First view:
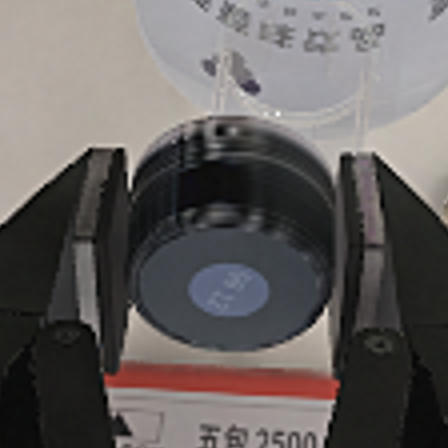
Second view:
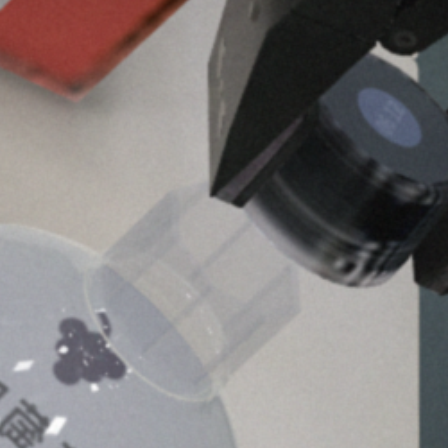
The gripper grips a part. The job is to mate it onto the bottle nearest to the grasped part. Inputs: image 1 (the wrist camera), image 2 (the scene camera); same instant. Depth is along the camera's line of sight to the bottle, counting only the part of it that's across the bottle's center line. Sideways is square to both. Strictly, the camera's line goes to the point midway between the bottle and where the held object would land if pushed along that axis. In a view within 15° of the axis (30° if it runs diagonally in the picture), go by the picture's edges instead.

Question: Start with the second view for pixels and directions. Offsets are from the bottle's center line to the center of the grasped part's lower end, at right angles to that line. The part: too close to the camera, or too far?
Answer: Too far
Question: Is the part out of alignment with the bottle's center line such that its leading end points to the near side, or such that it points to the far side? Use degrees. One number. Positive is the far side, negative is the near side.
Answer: 1.2
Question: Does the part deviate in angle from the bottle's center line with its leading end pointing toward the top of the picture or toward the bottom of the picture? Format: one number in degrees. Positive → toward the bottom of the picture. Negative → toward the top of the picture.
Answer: 5.3
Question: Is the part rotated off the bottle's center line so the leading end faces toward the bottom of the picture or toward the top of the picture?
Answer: down
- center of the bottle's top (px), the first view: [286, 130]
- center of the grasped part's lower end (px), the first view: [233, 192]
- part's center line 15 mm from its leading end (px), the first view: [229, 263]
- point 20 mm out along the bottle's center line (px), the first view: [274, 217]
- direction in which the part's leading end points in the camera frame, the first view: [0.08, -0.65, 0.76]
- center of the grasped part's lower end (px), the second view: [311, 207]
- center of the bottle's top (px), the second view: [236, 250]
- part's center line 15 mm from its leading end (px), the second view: [369, 141]
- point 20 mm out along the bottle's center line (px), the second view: [323, 169]
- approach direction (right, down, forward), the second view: [-0.62, 0.59, 0.52]
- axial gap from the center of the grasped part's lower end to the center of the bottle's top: 9 mm
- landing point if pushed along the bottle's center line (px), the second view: [270, 245]
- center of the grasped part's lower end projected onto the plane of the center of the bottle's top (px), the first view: [240, 152]
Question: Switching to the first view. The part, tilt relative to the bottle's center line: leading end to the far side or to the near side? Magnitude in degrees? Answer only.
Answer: 1.5 degrees to the near side
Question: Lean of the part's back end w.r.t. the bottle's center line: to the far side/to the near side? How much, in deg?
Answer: 1.5 degrees to the far side
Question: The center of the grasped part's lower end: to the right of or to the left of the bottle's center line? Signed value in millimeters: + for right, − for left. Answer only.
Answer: -7
